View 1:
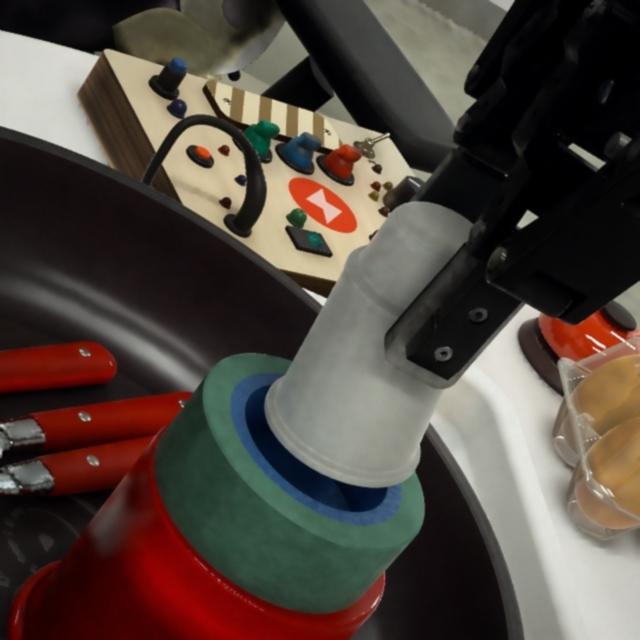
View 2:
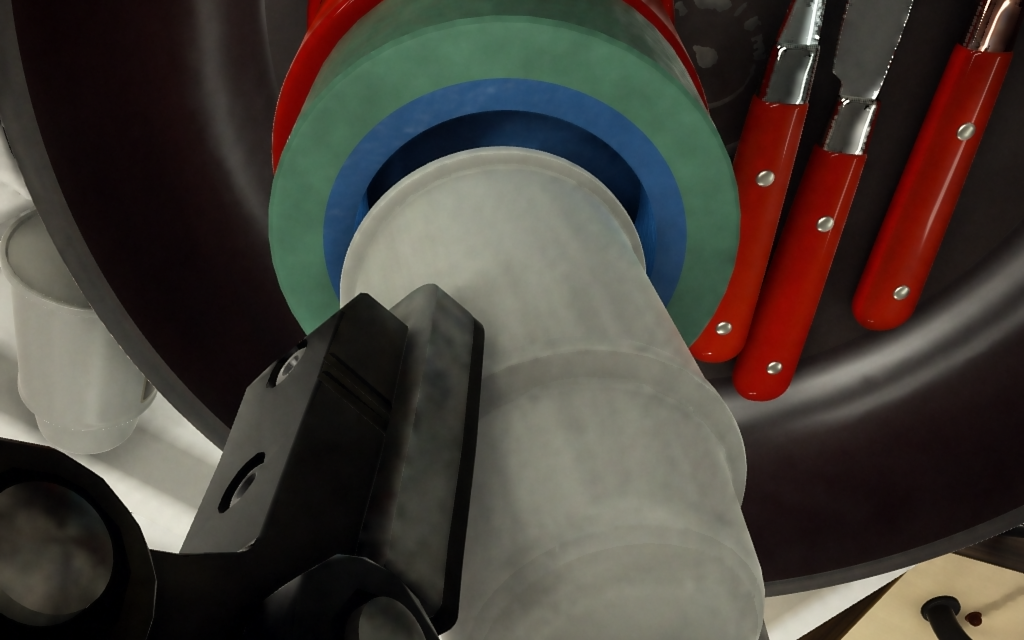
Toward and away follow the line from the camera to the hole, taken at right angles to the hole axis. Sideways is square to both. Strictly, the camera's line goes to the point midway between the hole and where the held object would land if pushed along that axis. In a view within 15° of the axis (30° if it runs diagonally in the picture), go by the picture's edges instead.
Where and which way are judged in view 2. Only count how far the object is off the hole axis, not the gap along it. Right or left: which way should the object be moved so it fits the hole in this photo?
right

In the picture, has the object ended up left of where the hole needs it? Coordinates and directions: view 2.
Yes

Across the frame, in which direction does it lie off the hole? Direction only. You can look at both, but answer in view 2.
left

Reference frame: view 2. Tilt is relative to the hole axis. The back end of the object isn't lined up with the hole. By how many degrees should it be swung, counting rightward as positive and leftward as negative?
-9°

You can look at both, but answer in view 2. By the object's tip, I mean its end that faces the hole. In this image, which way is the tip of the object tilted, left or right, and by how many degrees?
Left, 9 degrees

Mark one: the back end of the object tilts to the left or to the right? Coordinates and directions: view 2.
right

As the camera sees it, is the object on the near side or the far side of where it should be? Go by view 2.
the far side

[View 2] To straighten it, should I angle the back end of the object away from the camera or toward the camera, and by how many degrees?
Away from the camera, 7 degrees

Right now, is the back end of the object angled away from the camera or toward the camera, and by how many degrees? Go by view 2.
Toward the camera, 7 degrees
